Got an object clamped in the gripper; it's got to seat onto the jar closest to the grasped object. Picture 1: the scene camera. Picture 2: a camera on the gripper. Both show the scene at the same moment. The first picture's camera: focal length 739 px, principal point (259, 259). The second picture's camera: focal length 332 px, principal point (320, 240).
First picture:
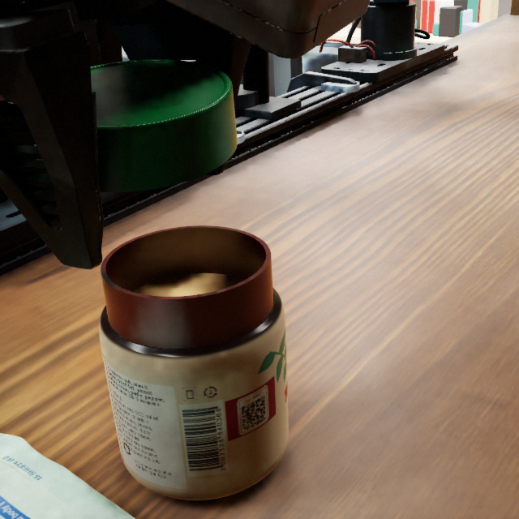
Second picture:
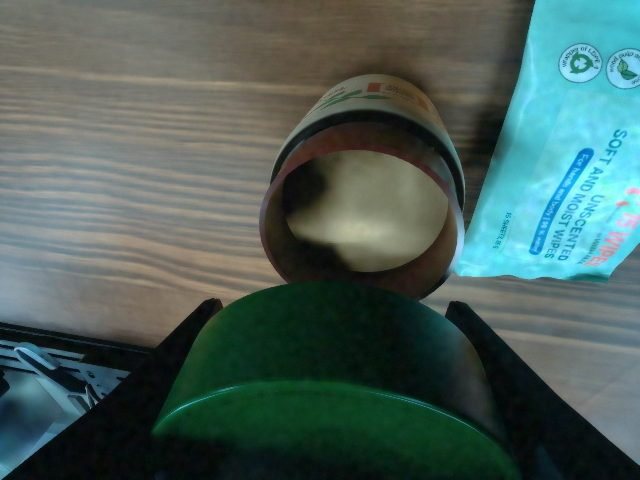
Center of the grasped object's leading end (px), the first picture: (138, 148)
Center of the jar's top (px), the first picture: (186, 258)
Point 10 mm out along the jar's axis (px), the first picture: (183, 231)
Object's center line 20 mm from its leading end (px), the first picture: (130, 91)
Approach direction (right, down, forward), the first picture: [0.05, 0.90, 0.43]
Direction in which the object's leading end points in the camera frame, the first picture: [0.05, 0.85, 0.53]
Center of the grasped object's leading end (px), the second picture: (332, 394)
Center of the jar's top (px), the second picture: (355, 242)
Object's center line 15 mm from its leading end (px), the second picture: (327, 464)
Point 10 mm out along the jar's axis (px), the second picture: (352, 263)
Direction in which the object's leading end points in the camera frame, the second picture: [0.09, -0.52, 0.85]
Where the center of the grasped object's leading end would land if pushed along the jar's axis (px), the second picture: (349, 286)
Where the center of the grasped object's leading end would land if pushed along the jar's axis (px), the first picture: (150, 247)
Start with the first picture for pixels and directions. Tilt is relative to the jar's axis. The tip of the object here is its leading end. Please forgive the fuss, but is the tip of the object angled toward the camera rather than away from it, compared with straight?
No
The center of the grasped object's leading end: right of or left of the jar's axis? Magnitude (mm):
Left, 12 mm
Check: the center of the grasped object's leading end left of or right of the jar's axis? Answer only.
Left
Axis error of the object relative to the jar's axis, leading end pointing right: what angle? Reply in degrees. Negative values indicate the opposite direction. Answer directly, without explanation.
1
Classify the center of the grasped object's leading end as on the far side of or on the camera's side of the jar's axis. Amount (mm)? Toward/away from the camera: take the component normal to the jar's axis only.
Far side, 13 mm
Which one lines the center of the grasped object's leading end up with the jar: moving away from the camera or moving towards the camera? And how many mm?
Towards, 13 mm
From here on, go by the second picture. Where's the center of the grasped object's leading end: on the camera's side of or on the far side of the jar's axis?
Far side
